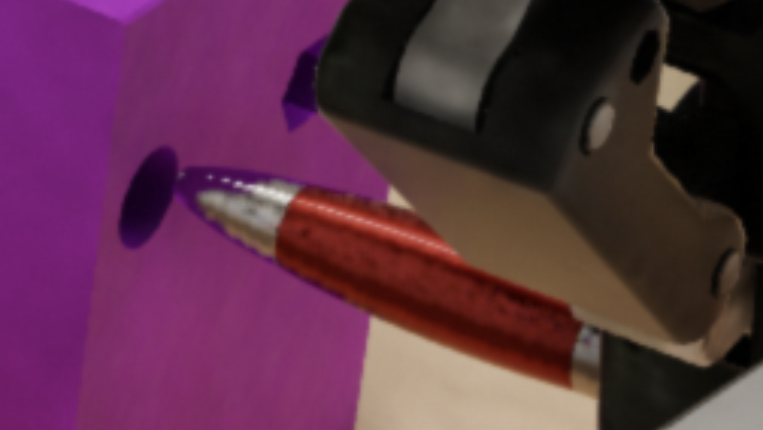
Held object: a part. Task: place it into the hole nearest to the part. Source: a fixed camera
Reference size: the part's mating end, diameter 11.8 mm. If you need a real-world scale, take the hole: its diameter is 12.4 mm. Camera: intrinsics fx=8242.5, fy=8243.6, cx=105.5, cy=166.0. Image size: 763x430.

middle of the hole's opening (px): (148, 197)
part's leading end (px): (181, 181)
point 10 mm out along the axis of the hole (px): (224, 228)
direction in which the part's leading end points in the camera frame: [-0.84, -0.33, 0.43]
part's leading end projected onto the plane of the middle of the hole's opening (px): (147, 167)
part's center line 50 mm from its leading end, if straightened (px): (570, 340)
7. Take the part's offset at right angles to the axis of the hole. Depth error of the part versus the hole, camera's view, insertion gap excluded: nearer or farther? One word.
nearer
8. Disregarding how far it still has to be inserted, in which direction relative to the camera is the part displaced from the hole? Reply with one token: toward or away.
toward
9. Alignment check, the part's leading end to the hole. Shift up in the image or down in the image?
down
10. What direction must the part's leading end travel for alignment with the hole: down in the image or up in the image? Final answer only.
down
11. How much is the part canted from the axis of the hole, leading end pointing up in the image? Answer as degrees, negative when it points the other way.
-1
